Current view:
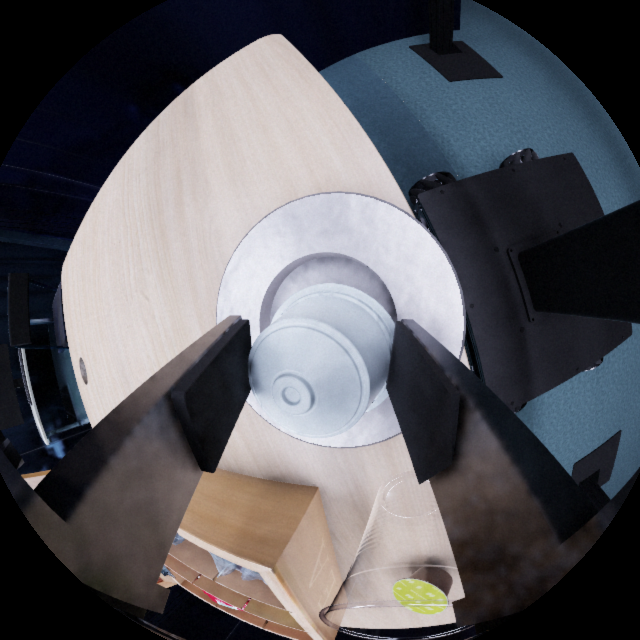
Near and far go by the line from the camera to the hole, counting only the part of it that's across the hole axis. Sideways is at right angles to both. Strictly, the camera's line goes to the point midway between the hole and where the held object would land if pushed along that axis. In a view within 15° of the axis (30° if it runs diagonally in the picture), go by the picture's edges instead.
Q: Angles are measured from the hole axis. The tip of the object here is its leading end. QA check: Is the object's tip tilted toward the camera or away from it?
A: The tip is tilted 3° toward the camera.

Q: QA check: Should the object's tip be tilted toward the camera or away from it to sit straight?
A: The tip should be tilted 3° away from the camera.

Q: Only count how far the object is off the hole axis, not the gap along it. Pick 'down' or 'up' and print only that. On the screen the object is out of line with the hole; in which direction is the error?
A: down

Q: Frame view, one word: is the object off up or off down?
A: down

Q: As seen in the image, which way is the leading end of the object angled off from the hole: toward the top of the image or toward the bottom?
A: top

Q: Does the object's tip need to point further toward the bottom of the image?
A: Yes
